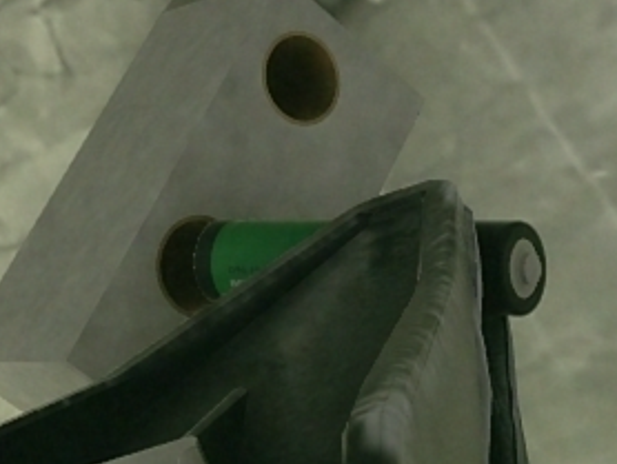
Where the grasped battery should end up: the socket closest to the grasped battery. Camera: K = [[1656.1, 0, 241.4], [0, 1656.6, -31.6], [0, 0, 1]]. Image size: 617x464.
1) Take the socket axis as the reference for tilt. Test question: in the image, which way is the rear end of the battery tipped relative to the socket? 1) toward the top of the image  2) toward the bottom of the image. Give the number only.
2
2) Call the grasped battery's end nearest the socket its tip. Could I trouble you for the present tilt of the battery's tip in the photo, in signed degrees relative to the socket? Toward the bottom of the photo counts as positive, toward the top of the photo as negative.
-4.9°
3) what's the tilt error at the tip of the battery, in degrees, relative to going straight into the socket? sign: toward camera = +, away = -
+17.4°
